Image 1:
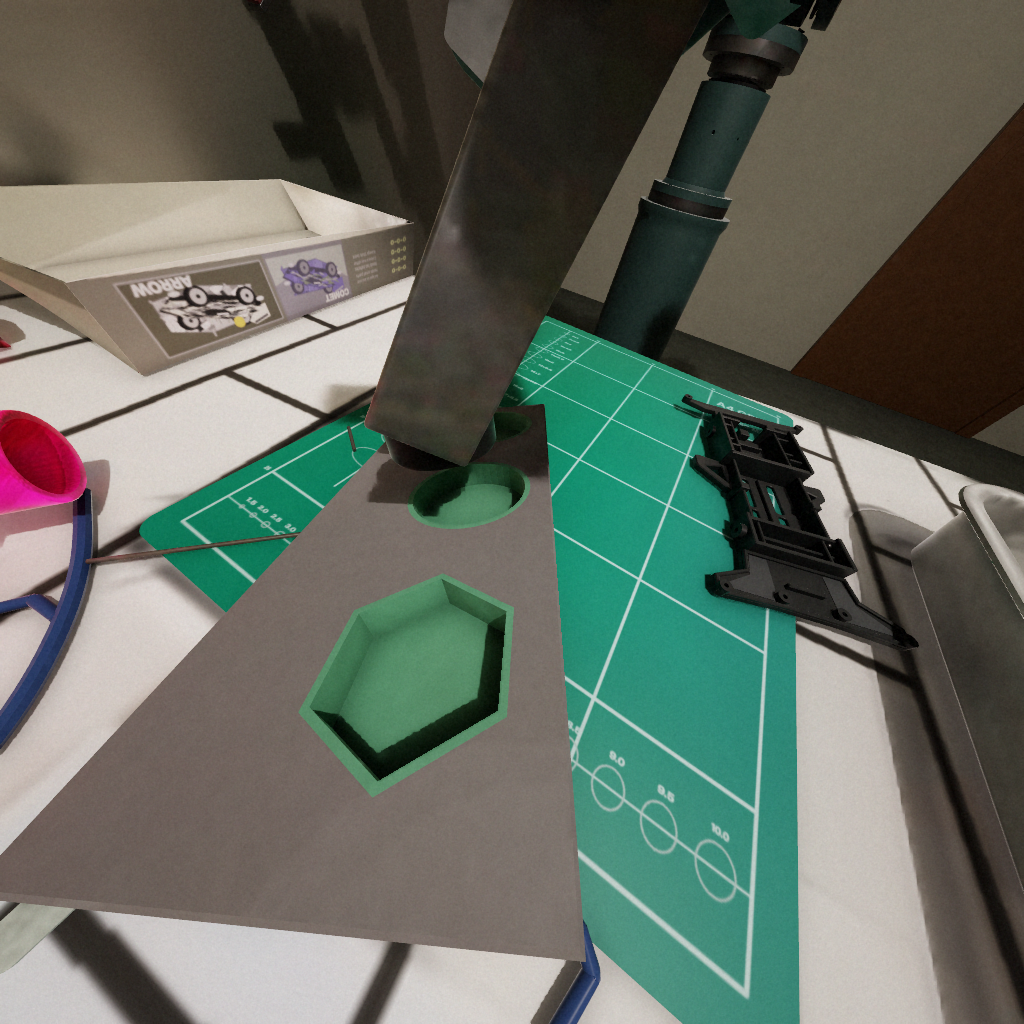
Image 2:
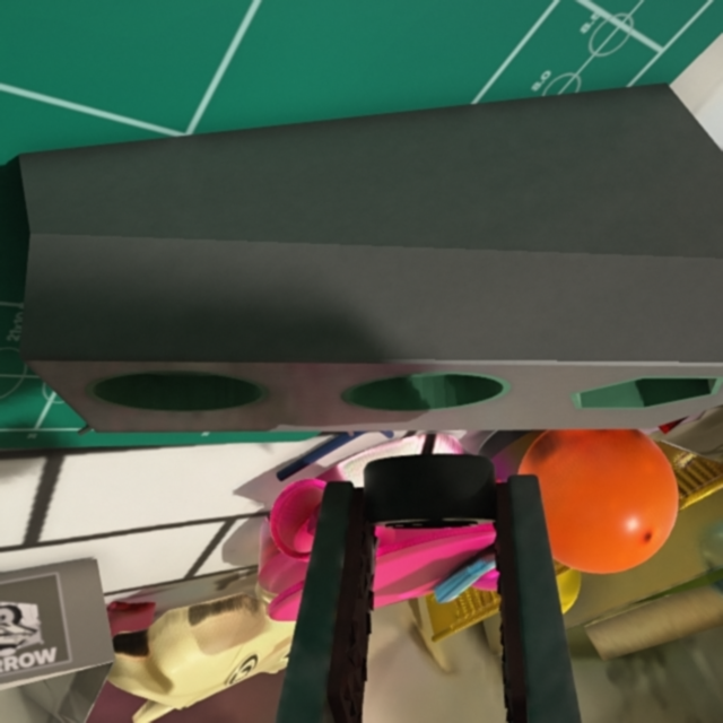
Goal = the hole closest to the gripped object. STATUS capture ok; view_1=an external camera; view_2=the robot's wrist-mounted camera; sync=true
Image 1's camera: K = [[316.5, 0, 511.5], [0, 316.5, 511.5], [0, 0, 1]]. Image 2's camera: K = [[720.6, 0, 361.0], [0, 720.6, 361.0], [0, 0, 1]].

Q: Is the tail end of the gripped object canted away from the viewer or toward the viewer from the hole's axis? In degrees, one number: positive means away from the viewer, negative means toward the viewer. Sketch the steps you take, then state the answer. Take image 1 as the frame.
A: Leading end at (445, 447)
10 mm back along its center line: (435, 404)
If it were straight, that would be at (434, 404)
The difference has a component of 0.2 px away from the viewer
At about 1.3 px/mm, that's 0.2 / 1.3 = 0.2 mm
Its tail end leans asin(0.2 / 10) = 1° that way, so its leading end points toward the viewer
=> 1

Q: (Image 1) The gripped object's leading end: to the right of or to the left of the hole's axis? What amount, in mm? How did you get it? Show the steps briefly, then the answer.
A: Leading end at (445, 447), hole at (469, 490)
Gap along the axis ≈ 12.4 mm
Pushed straight in, it lands at (456, 492)
Its miss has a component of 13.2 px to the left
Scale that way ≈ 3.93 px/mm
Offset = 13.2 / 3.93 = 3.4 mm
=> Left, 3.4 mm
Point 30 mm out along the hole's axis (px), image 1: (442, 364)
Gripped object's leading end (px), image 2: (428, 462)
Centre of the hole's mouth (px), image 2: (424, 393)
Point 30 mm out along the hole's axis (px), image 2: (435, 560)
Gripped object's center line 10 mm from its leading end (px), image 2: (430, 517)
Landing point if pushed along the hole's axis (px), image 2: (424, 397)
